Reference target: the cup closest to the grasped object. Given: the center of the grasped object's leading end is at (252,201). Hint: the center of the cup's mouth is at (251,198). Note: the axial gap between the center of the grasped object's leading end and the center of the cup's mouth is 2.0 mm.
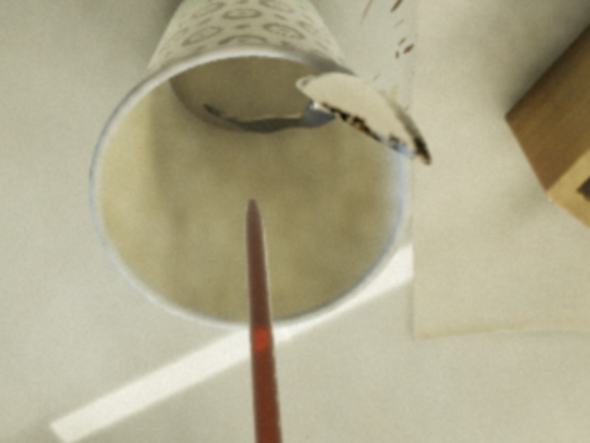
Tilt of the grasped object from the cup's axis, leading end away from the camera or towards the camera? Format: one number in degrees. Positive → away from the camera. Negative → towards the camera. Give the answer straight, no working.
+4
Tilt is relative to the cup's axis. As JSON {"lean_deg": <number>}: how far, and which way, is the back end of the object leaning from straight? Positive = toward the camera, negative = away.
{"lean_deg": 4}
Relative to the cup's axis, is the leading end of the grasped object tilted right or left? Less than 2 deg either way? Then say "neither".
neither
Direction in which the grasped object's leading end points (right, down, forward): [0.02, -0.39, 0.92]
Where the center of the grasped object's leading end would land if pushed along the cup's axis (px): (251,198)
